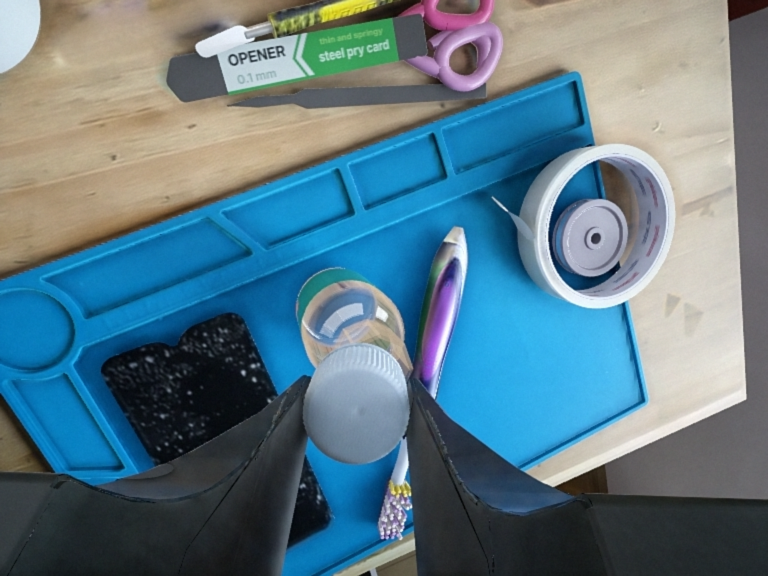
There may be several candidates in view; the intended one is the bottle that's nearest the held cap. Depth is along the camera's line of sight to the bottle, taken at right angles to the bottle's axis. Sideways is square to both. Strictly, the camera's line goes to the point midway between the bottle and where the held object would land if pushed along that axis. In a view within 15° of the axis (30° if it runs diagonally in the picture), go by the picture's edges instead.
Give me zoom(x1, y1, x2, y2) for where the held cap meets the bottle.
zoom(280, 280, 490, 490)
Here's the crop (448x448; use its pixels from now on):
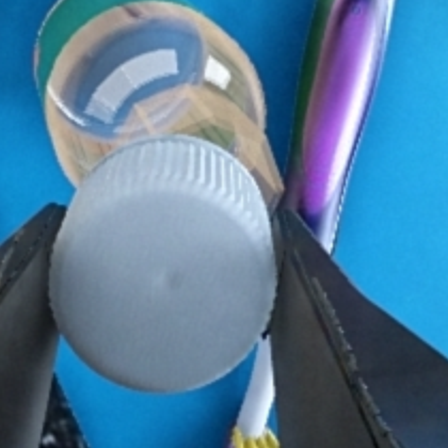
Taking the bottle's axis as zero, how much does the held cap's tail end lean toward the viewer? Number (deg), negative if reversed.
11
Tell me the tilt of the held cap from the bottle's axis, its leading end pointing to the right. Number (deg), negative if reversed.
10
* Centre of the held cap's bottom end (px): x=168, y=230
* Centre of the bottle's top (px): x=208, y=192
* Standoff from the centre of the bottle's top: 5.8 mm
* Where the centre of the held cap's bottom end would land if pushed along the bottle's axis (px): x=161, y=216
